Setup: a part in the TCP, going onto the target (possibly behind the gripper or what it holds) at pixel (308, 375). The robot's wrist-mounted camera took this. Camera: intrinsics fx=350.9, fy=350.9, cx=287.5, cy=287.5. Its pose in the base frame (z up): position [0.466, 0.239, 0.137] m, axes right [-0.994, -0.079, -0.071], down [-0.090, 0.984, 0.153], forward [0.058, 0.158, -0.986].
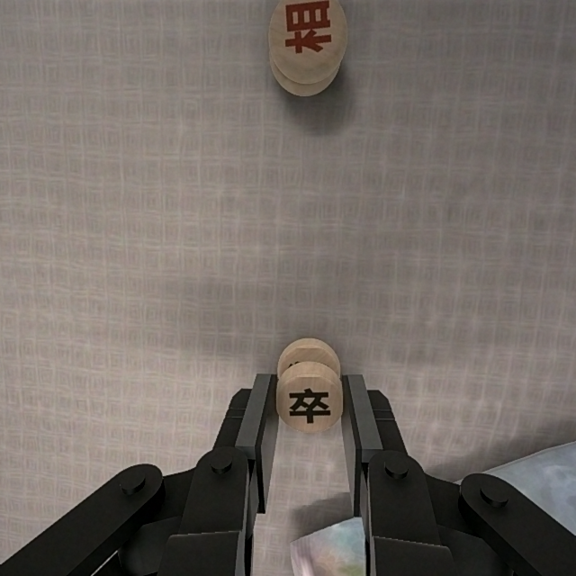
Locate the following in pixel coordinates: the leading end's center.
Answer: (309, 388)
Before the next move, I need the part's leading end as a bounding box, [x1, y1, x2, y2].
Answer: [277, 359, 341, 415]
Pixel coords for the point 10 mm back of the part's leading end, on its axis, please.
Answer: (309, 404)
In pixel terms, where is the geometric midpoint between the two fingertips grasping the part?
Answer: (309, 408)
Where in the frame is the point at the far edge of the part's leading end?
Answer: (308, 415)
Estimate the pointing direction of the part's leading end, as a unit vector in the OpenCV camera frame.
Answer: [0.07, -0.30, 0.95]
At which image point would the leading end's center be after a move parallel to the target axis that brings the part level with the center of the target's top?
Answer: (309, 383)
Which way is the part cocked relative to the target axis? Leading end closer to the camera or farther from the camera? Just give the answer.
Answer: closer
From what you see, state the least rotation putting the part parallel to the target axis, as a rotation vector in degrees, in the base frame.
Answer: [8, 1, 0]
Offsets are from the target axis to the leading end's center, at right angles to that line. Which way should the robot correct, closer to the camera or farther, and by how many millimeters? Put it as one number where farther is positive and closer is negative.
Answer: -3.2 mm
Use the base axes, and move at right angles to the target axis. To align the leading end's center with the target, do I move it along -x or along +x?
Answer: +x
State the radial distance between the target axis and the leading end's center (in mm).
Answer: 3.2 mm
